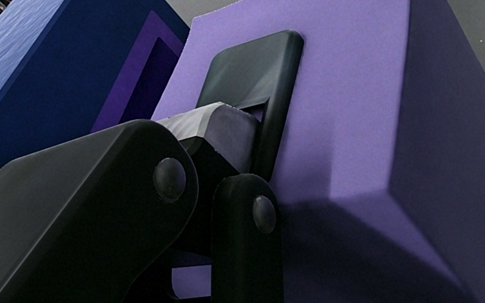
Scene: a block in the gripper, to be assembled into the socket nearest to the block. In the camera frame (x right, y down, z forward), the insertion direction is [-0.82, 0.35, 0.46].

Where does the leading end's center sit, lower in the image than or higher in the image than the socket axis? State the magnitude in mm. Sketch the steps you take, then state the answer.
Leading end at [222, 183], socket at [198, 193]
Gap along the axis ≈ 8.6 mm
Pushed straight in, it lands at [196, 191]
Its miss has a component of 2.4 px toward the top of the picture
Scale that way ≈ 3.97 px/mm
Offset = 2.4 / 3.97 = 0.6 mm
=> higher, 0.6 mm
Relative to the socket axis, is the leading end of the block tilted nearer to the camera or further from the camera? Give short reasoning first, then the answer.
Leading end at [222, 183]
50 mm back along its center line: [413, 148]
If it were straight, that would be at [410, 123]
The difference has a component of 3.8 px nearer to the camera
At about 1.38 px/mm, that's 3.8 / 1.38 = 2.8 mm
Its back end leans asin(2.8 / 50) = 3° that way, so its leading end points further from the camera
=> further
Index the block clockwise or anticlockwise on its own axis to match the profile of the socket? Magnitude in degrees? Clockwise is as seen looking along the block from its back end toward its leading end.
clockwise, 1 degree
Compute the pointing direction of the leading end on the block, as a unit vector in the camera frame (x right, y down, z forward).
[-0.81, 0.25, 0.52]
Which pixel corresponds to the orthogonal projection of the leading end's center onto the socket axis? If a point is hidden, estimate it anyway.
[224, 185]
